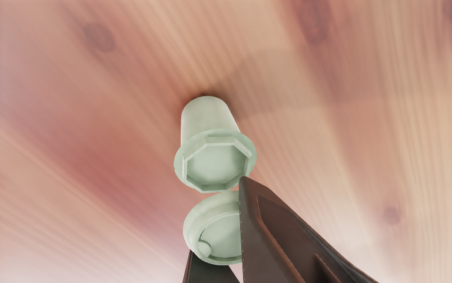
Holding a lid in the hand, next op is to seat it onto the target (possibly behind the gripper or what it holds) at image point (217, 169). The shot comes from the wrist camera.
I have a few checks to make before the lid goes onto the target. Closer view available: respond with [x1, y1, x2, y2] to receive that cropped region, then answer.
[130, 80, 320, 270]
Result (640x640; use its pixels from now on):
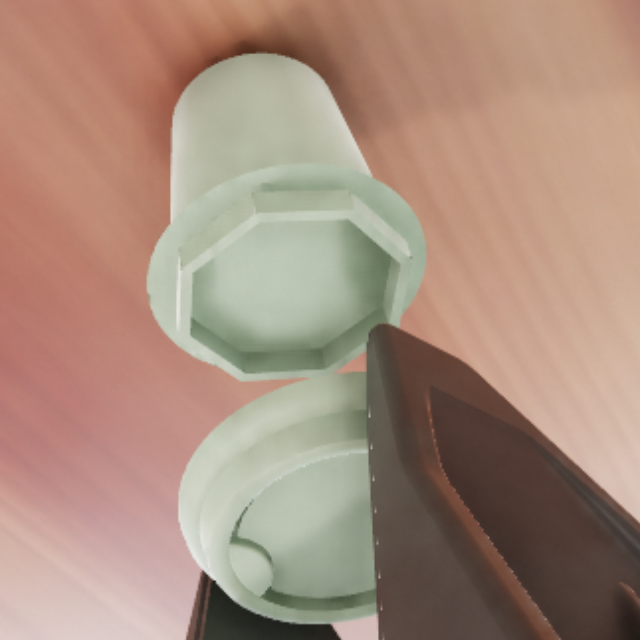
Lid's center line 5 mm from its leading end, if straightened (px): x=344, y=523

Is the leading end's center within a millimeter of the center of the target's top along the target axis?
No
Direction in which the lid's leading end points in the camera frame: [-0.17, -0.58, 0.80]
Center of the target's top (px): x=294, y=300
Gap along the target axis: 22.1 mm
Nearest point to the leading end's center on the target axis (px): x=326, y=440

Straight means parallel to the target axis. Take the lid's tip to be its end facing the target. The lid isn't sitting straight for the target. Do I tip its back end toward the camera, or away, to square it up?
Away
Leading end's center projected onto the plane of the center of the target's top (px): x=305, y=347

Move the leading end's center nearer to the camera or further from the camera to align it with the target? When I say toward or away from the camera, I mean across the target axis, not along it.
Nearer
